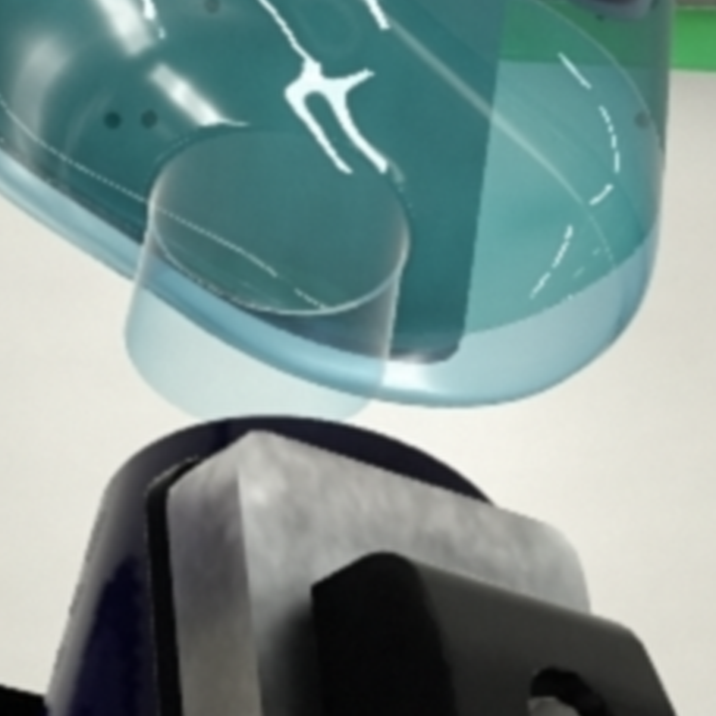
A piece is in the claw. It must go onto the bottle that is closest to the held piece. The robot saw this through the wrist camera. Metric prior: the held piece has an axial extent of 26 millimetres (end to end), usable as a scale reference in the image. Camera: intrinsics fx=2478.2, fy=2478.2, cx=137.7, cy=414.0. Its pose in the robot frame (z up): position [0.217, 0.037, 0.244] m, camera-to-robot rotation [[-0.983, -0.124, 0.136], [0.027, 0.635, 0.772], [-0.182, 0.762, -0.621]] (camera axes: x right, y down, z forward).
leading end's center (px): [309, 553]
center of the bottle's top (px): [284, 222]
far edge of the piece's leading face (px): [284, 672]
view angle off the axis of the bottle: 47°
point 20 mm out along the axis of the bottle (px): [230, 487]
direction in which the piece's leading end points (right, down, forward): [0.19, -0.75, 0.63]
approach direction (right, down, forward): [0.18, -0.76, 0.62]
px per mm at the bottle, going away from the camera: 11.7
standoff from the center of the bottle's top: 24.9 mm
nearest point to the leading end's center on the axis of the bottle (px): [215, 560]
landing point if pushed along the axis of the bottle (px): [369, 211]
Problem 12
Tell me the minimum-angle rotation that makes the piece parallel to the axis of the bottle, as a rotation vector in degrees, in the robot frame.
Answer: [-1, -1, 0]
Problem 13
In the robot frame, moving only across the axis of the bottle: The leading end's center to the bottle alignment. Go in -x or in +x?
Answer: +x
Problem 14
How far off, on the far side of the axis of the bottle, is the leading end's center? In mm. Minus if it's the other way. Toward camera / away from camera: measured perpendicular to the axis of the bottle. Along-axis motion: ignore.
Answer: -2.2
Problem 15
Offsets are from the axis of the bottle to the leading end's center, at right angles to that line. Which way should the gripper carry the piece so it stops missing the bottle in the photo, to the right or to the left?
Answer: It should carry it to the left.
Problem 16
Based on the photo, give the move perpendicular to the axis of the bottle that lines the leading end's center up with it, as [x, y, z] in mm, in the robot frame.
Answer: [5.0, 1.8, 0.0]
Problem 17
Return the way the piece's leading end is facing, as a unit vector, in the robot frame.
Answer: [-0.01, 0.01, -1.00]
